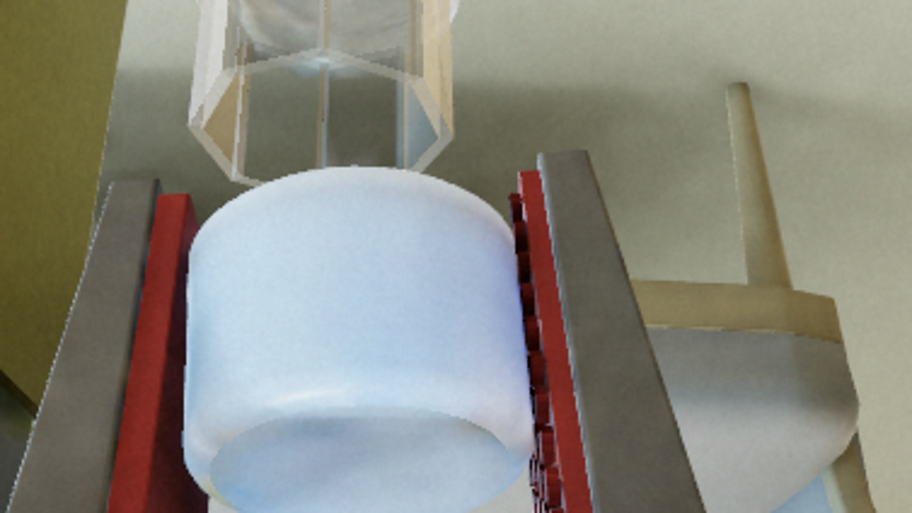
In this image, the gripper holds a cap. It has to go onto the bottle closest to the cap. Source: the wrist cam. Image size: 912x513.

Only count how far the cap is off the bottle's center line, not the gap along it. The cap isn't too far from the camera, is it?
Yes, it is.
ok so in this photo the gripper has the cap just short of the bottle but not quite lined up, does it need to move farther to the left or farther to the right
farther to the left
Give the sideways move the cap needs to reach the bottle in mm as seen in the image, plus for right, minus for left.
-3.7 mm
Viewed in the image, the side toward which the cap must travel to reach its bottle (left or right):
Left
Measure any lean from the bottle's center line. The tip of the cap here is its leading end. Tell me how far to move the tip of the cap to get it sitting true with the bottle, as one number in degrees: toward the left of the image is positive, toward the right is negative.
-3°
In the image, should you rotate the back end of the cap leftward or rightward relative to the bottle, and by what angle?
Leftward, 3°
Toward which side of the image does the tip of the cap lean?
Left
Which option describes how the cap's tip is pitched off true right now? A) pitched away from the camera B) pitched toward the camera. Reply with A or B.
A
